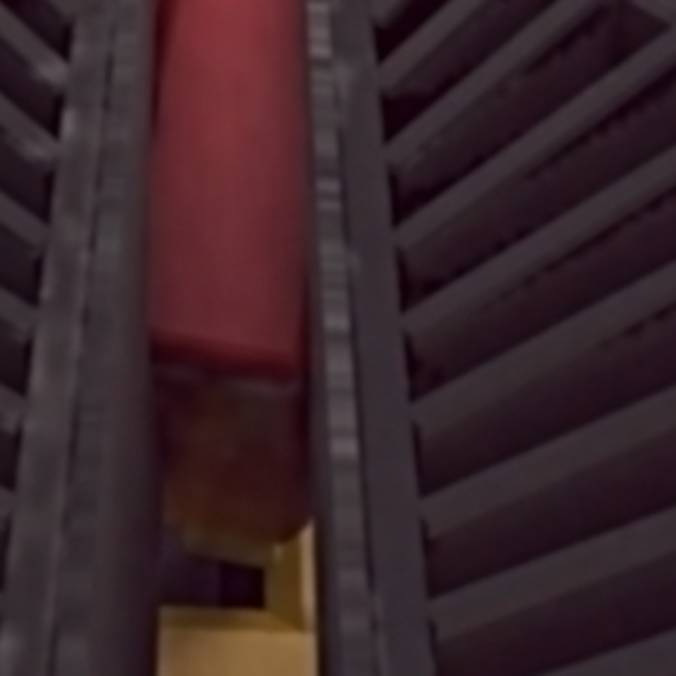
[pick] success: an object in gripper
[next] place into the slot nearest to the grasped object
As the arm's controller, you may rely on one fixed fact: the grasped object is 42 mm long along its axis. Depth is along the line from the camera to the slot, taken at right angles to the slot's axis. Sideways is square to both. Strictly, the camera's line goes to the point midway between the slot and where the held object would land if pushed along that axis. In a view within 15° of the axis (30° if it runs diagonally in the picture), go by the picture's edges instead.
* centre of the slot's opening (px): (209, 469)
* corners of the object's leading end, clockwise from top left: (230, 322), (319, 338), (276, 570), (184, 553)
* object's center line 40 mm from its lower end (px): (245, 149)
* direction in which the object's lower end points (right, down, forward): [0.02, 0.39, 0.92]
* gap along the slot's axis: 2.7 mm
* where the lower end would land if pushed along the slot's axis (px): (244, 464)
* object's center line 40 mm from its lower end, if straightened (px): (447, 12)
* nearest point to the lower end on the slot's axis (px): (218, 450)
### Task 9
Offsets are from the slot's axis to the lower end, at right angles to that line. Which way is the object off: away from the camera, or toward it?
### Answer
away
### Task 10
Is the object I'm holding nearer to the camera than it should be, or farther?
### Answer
It's farther than it should be.
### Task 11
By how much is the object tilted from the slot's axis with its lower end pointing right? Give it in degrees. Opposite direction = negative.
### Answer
6.2
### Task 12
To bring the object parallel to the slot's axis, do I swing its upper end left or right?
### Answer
right
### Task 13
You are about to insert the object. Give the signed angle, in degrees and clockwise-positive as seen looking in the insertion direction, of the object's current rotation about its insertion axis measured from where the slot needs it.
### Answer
+10.9°
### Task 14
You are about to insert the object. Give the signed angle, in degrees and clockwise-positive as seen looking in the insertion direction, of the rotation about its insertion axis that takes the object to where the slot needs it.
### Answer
-10.9°
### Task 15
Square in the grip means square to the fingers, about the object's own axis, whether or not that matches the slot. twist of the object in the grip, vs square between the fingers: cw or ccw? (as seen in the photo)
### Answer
cw
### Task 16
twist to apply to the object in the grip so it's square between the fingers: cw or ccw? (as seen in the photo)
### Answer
ccw
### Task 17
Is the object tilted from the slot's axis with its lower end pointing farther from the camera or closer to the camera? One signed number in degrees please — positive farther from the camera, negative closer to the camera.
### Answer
10.9
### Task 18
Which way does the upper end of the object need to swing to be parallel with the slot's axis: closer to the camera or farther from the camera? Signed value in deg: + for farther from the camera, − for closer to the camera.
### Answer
10.9
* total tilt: 12.5 degrees
